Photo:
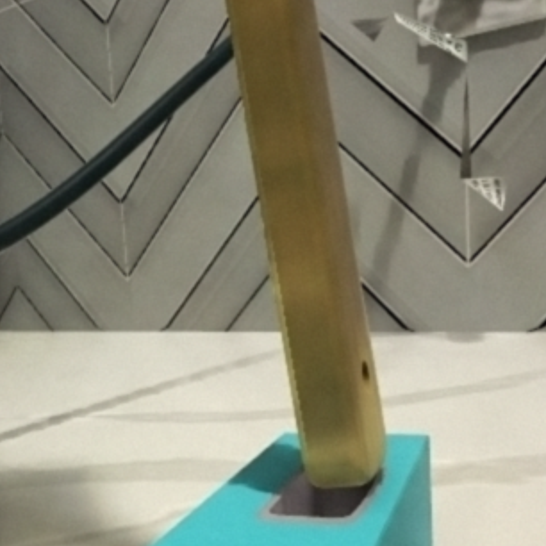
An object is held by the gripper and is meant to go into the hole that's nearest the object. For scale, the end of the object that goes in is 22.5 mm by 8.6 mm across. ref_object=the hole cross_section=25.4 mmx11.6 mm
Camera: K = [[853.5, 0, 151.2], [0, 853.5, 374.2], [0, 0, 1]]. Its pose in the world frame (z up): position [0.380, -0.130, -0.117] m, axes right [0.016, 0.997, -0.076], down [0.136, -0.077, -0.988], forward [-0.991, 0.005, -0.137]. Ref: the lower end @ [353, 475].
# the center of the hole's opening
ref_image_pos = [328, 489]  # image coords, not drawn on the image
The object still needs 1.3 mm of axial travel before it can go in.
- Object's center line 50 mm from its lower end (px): [299, 132]
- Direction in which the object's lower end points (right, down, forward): [0.17, 0.98, 0.08]
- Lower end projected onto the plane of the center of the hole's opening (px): [353, 483]
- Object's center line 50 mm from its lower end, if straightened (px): [337, 124]
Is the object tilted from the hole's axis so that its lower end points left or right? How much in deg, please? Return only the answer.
Right, 6°
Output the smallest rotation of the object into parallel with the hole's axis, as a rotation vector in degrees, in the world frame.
[-6, 3, 0]
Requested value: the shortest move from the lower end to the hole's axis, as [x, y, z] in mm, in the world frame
[2.2, -4.2, 0.0]
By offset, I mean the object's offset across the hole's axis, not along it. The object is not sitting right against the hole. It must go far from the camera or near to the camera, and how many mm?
Near to the camera, by 3 mm.
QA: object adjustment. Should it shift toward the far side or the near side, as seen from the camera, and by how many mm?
Near side, 3 mm
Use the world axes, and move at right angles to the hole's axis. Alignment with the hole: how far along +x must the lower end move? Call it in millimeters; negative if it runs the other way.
2
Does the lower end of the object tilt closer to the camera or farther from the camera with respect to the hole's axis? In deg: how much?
Closer, 2°
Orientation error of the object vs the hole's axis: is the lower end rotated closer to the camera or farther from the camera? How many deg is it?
Closer, 2°
